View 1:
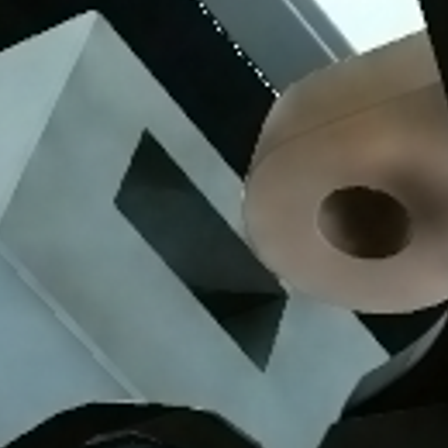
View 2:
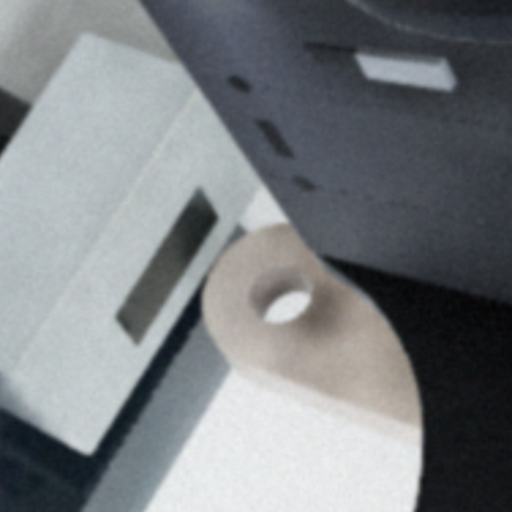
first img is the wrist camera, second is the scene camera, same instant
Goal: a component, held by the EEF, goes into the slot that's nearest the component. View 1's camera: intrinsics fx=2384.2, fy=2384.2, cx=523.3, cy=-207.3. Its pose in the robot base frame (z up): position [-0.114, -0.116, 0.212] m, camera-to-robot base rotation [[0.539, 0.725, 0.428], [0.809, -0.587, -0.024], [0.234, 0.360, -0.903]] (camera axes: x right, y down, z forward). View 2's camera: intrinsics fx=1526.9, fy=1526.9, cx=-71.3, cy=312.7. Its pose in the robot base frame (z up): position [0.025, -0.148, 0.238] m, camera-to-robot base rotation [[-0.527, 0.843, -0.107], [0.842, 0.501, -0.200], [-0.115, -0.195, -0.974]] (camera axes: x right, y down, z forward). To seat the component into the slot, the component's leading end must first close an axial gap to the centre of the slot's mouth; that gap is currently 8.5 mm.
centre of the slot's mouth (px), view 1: (204, 250)
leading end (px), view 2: (221, 278)
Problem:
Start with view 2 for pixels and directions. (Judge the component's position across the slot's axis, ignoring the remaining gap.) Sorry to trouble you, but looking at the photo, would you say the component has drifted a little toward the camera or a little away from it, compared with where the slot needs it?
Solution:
toward
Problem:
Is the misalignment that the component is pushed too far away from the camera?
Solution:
No
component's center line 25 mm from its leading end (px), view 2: (403, 356)
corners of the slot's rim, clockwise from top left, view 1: (145, 126), (289, 294), (263, 375), (112, 203)
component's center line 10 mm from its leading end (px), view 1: (377, 187)
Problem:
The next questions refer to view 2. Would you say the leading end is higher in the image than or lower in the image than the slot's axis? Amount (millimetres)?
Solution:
higher, 1.3 mm
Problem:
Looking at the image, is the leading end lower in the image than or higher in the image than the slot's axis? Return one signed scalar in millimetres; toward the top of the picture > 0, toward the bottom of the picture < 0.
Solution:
1.3
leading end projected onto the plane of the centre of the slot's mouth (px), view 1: (192, 262)
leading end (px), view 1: (275, 229)
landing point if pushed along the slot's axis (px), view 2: (166, 254)
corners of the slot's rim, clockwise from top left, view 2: (199, 184), (219, 218), (137, 347), (114, 317)
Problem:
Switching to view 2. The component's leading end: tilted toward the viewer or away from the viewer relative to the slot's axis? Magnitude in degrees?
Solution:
toward, 1°
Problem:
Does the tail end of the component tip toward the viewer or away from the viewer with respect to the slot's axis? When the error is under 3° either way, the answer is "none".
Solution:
none
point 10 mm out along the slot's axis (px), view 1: (302, 212)
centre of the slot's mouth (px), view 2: (168, 266)
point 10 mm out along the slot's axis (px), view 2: (232, 295)
